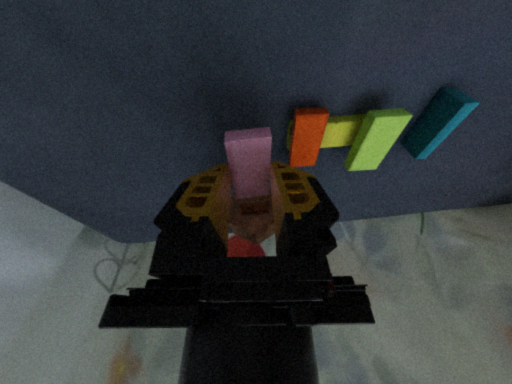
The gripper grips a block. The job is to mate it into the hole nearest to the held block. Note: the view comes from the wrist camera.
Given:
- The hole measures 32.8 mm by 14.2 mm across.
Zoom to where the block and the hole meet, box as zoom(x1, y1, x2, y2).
zoom(180, 100, 310, 230)
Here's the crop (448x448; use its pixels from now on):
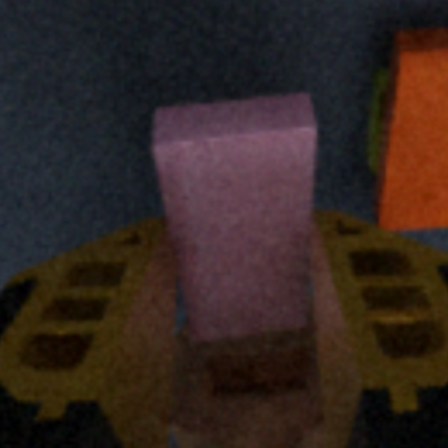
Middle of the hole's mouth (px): [256, 372]
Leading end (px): [248, 319]
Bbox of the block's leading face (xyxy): [189, 294, 309, 345]
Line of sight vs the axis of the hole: 32 degrees
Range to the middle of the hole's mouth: 18.4 cm
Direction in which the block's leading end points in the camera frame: [0.03, 0.61, 0.79]
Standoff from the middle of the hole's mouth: 27.0 mm
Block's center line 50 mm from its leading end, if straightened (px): [230, 172]
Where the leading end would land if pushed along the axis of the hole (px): [254, 371]
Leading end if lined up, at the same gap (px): [249, 320]
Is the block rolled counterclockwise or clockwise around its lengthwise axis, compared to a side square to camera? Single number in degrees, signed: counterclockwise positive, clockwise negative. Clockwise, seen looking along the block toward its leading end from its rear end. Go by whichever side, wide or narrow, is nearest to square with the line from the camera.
4
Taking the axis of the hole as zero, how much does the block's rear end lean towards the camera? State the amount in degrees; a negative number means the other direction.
-1
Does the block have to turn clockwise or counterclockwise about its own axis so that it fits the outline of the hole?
Clockwise
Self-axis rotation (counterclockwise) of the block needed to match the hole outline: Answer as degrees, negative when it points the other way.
-5
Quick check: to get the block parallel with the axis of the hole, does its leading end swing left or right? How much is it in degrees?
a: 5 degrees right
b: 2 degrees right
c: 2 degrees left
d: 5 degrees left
b
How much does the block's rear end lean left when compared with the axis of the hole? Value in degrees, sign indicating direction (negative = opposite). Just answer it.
-2
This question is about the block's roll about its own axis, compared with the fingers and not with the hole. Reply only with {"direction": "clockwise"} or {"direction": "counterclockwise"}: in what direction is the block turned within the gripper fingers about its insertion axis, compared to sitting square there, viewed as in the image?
{"direction": "counterclockwise"}
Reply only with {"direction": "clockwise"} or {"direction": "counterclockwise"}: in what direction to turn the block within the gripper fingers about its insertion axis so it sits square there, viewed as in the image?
{"direction": "clockwise"}
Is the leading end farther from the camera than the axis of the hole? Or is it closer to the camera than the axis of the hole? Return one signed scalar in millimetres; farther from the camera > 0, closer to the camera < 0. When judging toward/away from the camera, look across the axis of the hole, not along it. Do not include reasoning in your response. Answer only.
0.4
